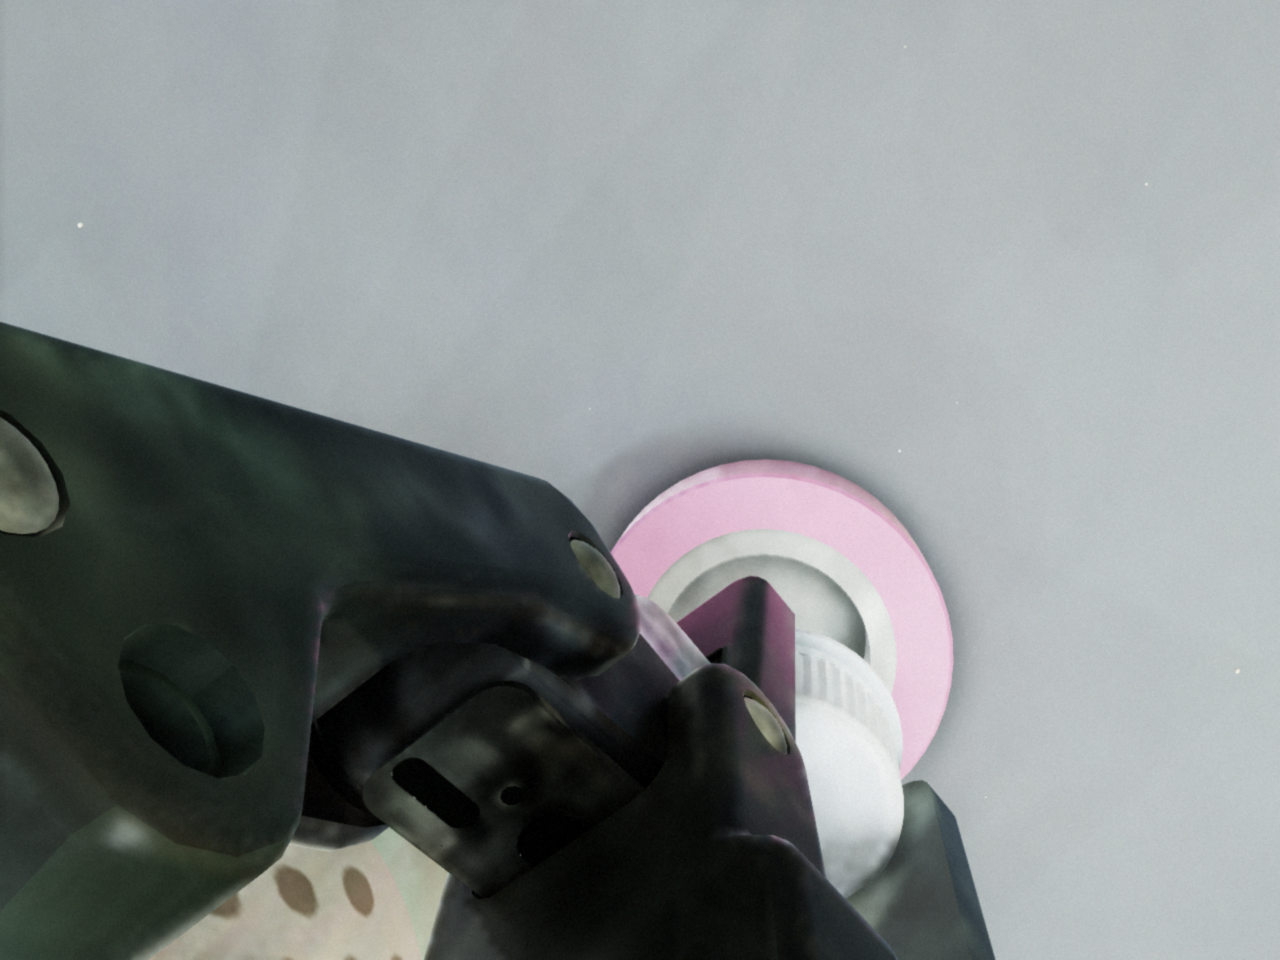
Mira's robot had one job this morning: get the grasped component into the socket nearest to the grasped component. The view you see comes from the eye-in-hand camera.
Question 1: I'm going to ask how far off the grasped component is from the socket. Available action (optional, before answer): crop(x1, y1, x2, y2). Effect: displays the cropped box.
crop(500, 430, 990, 920)
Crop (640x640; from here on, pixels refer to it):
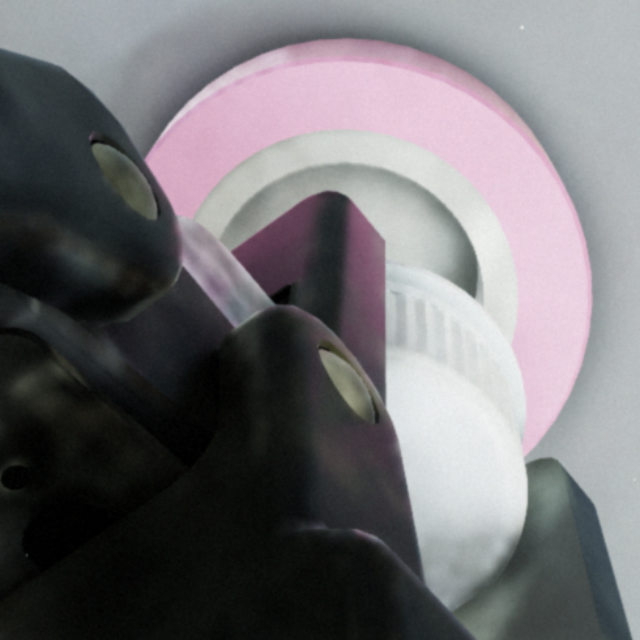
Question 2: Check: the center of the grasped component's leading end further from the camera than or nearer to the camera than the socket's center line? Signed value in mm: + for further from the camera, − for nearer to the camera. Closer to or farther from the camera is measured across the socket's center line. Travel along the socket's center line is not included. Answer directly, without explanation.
0.1
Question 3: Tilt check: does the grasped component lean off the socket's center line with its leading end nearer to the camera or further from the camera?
Nearer
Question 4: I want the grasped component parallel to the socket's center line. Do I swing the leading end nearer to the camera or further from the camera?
Further
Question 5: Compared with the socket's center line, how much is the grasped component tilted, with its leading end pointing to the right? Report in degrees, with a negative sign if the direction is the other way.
0
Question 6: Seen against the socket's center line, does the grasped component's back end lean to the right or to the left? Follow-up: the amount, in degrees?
0°
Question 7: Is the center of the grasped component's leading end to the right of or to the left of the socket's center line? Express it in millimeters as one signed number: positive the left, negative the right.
-2.2
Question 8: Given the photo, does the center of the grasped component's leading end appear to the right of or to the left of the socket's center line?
Right
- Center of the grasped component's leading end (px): (364, 402)
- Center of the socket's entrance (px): (344, 297)
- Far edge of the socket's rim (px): (340, 429)
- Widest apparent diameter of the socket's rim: 278 px
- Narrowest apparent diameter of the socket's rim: 266 px
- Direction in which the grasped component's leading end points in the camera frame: [0.11, -0.26, 0.96]
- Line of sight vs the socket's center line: 16°
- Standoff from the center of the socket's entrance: 32.4 mm
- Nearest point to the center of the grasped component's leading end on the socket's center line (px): (339, 400)
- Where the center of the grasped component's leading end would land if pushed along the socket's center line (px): (364, 299)
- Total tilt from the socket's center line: 7°
